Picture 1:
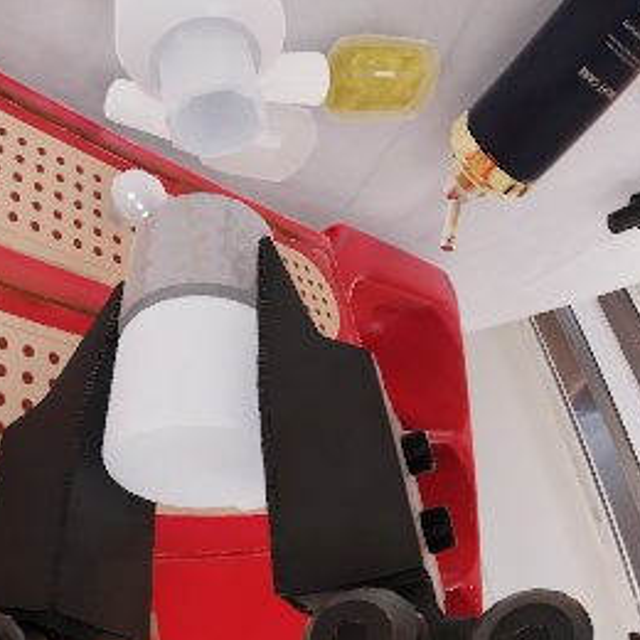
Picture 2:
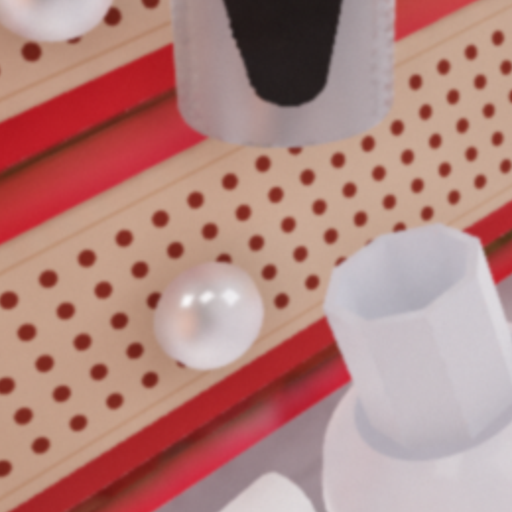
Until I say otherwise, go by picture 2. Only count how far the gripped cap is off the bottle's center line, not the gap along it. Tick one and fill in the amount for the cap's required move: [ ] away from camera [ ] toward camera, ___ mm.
Toward camera, 9.2 mm
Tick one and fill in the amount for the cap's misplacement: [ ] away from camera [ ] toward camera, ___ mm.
Away from camera, 9.2 mm
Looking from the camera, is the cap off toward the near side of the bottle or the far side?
Far side
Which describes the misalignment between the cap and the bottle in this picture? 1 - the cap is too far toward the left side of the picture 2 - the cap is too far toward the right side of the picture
1
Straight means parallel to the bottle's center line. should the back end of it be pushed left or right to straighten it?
left
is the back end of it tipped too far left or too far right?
right
